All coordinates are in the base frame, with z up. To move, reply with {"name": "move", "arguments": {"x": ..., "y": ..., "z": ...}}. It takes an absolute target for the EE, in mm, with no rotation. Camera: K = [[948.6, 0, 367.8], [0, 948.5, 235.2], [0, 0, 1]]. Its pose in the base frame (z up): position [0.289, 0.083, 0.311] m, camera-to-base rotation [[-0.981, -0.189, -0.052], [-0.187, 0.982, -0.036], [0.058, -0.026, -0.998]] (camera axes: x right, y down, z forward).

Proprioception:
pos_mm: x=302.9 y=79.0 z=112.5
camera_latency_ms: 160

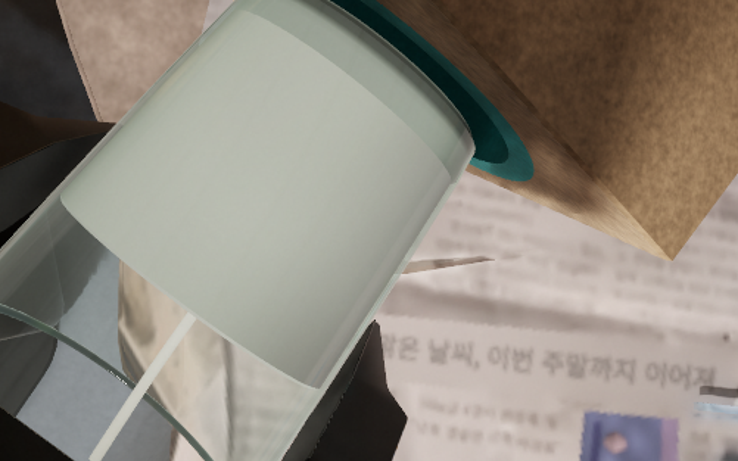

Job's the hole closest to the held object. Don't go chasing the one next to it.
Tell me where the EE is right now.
x=302.9 y=79.0 z=112.5
